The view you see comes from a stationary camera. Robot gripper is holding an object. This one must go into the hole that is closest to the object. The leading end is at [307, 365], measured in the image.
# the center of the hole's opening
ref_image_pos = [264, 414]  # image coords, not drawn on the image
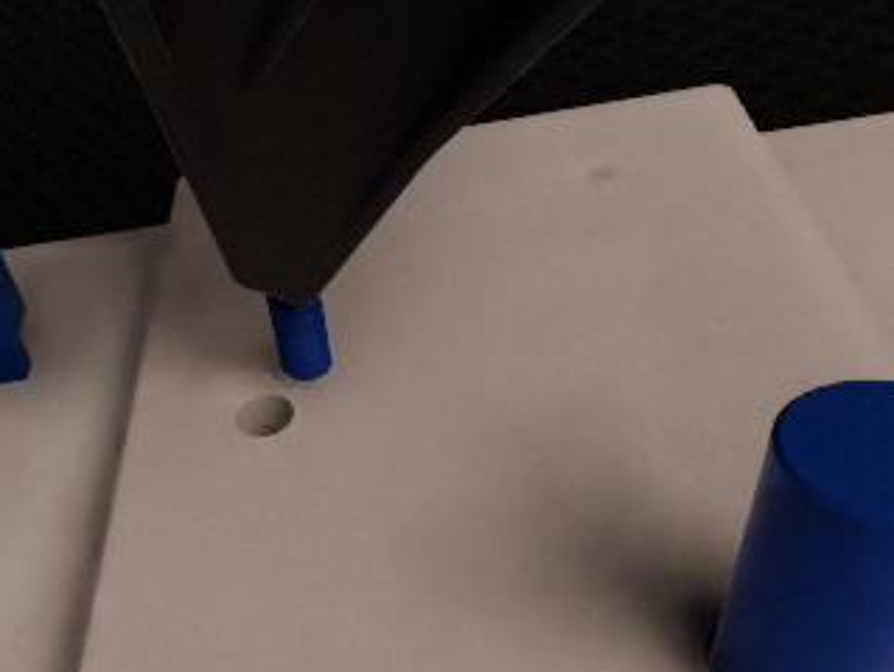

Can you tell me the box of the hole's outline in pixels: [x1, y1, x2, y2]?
[235, 394, 292, 435]

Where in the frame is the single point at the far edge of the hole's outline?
[260, 395]

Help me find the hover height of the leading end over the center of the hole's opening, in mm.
1.6

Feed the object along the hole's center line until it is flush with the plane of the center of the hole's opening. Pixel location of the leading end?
[308, 372]

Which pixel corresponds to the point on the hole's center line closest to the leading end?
[262, 407]

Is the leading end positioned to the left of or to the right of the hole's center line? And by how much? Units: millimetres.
8.3 mm right

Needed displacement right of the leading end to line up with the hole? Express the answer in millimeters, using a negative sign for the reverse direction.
-8.3

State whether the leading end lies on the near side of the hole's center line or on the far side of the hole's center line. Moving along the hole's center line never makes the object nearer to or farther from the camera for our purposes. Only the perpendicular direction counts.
far side
